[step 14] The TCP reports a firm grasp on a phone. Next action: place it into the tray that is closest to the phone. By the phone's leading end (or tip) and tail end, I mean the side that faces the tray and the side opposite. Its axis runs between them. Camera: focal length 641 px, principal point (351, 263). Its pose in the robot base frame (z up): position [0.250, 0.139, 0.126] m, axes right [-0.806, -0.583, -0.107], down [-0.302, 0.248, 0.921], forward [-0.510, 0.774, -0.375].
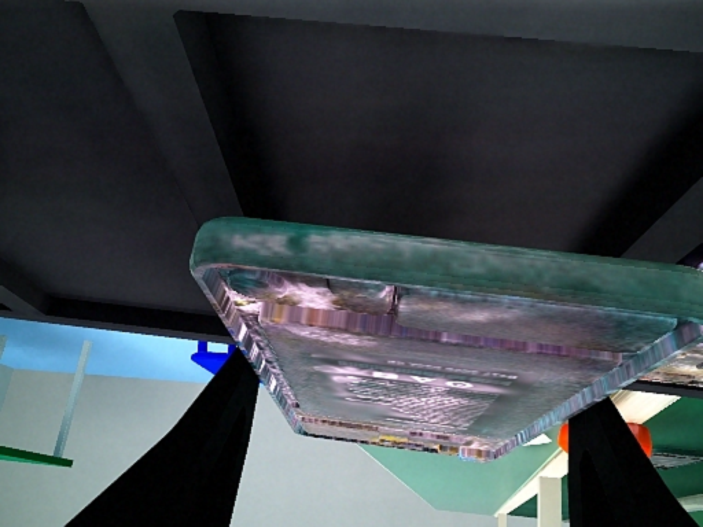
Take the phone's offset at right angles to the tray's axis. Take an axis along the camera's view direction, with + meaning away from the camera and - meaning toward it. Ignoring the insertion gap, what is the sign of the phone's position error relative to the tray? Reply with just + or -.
+

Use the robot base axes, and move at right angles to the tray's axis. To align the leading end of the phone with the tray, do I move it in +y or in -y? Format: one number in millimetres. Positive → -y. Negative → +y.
+4.3

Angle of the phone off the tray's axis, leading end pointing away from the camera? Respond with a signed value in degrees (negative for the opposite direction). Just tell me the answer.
+1

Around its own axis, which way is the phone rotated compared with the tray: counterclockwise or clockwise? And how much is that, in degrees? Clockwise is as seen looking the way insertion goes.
counterclockwise, 1 deg

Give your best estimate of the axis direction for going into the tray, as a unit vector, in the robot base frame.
[0.00, 0.00, -1.00]

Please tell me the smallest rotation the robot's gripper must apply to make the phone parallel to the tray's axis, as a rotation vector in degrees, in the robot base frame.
[0, -2, 0]

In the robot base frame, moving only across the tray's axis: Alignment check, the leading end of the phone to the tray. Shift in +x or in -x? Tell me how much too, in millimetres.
+x, 3.7 mm

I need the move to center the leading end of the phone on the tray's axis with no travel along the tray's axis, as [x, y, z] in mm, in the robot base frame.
[3.7, -4.3, 0.0]

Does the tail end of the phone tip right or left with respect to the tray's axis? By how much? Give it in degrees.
left, 1 deg
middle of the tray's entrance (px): (419, 271)
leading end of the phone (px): (412, 377)
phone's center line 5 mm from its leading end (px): (410, 396)
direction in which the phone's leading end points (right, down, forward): [0.13, -0.91, 0.39]
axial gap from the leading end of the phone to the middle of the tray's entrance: 26.6 mm
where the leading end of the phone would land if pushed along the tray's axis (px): (419, 279)
